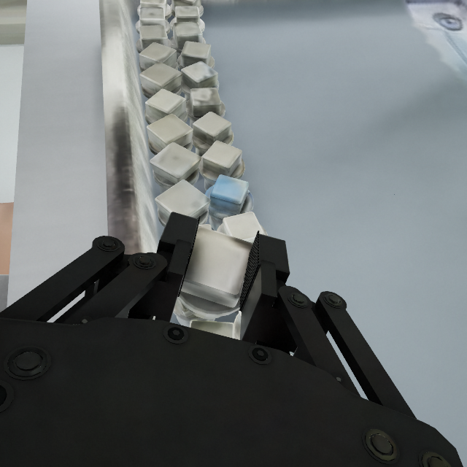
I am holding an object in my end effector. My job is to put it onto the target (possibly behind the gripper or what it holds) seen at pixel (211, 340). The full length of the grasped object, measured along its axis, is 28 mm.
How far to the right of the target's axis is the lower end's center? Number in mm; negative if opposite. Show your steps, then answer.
Lower end at (208, 293), target at (211, 340)
Gap along the axis ≈ 29.3 mm
Pushed straight on, it lands at (205, 329)
Its miss has a component of 6.6 px to the left
Scale that way ≈ 2.48 px/mm
Offset = 6.6 / 2.48 = 2.7 mm
So: -2.7

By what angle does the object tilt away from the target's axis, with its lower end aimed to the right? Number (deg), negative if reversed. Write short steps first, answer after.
Lower end at (208, 293)
20 mm back along its center line: (214, 271)
If it were straight, that would be at (210, 261)
The difference has a component of 4.9 px to the right
At about 3.15 px/mm, that's 4.9 / 3.15 = 1.6 mm
Its tail end leans asin(1.6 / 20) = 5° that way, so its lower end points to the left
So: -5

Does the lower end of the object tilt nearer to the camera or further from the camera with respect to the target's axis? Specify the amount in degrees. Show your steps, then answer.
If it were straight, the object would be seen about 30° from end-on
It's seen about 21° from end-on
Its tail end leans 30 - 21 = 9° nearer to the camera, so its lower end points further from the camera
So: 9° further

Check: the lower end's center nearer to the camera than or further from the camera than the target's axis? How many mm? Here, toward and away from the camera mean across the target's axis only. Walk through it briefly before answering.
Lower end at (208, 293), target at (211, 340)
Gap along the axis ≈ 29.3 mm
Pushed straight on, it lands at (205, 329)
Its miss has a component of 10.7 px further from the camera
Scale that way ≈ 2.31 px/mm
Offset = 10.7 / 2.31 = 4.6 mm
So: 4.6 mm further
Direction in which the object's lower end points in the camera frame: [-0.15, 0.47, 0.87]
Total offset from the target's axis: 5.4 mm
